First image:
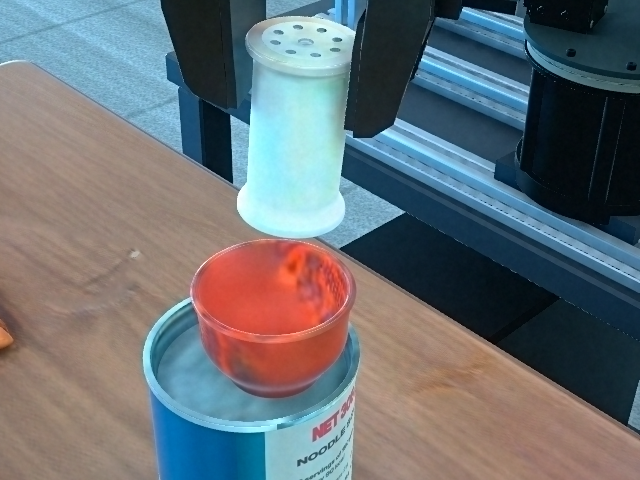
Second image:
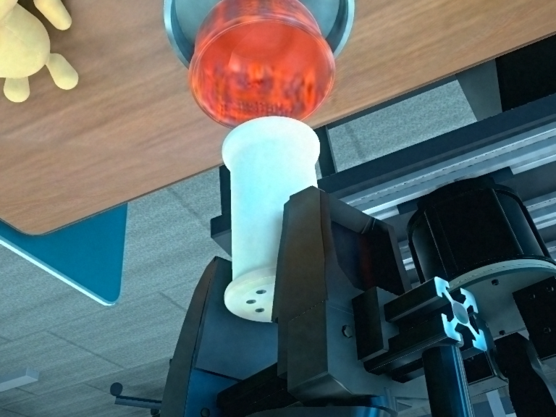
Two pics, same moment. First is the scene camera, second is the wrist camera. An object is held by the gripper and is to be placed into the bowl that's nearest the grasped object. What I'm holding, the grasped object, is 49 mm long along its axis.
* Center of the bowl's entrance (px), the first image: (273, 285)
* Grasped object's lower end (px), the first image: (291, 207)
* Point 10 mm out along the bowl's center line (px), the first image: (273, 256)
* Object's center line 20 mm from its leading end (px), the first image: (296, 143)
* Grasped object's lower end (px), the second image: (270, 149)
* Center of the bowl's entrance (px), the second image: (263, 81)
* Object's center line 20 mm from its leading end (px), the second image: (275, 204)
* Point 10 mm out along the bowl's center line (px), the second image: (265, 102)
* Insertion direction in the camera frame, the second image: [-0.10, -0.79, 0.61]
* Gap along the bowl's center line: 25.2 mm
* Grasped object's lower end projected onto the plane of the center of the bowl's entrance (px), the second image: (263, 94)
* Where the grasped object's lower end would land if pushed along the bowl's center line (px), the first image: (291, 281)
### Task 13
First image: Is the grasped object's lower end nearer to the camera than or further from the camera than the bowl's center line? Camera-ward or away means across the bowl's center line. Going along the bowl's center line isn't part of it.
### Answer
Further
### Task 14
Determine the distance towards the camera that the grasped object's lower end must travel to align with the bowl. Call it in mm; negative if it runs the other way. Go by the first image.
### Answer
1.6
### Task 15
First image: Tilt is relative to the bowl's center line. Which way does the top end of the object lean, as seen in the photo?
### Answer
Right
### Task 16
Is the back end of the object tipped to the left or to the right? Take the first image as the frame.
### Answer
right
